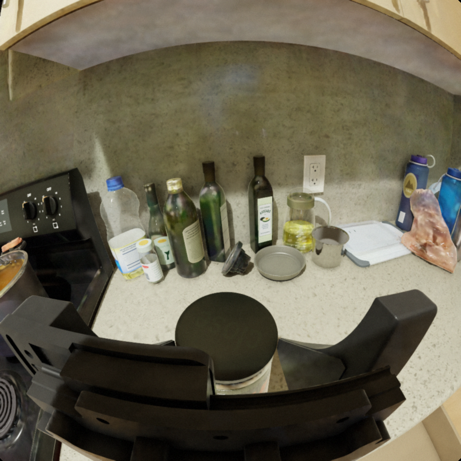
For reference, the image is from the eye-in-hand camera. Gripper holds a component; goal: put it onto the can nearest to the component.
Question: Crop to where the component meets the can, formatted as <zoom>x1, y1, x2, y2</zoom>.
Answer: <zoom>130, 290, 280, 440</zoom>
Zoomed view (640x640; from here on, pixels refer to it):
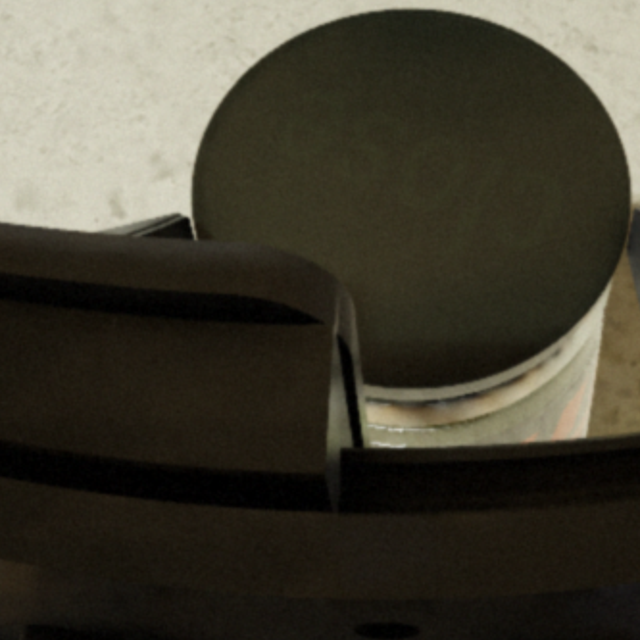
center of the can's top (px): (413, 229)
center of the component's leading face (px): (411, 198)
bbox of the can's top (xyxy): [217, 85, 611, 407]
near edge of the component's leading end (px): (445, 398)
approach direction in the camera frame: [0.08, 0.87, 0.48]
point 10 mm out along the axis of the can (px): (408, 200)
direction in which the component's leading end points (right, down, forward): [-0.01, 0.81, 0.59]
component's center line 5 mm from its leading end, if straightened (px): (408, 183)
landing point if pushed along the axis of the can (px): (415, 222)

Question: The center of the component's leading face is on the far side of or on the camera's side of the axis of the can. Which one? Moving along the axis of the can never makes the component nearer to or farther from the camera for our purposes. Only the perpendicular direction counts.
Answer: far side

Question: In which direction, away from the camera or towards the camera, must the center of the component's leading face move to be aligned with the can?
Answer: towards

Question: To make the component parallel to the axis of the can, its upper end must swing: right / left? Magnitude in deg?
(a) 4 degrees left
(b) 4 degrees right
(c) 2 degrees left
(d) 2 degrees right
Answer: a

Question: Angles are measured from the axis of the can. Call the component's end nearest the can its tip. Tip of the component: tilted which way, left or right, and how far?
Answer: 4° to the left

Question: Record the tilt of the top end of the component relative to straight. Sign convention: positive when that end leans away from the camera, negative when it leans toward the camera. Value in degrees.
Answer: -8°

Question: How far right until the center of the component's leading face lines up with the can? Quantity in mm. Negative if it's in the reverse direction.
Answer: -0.5
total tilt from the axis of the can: 9 degrees
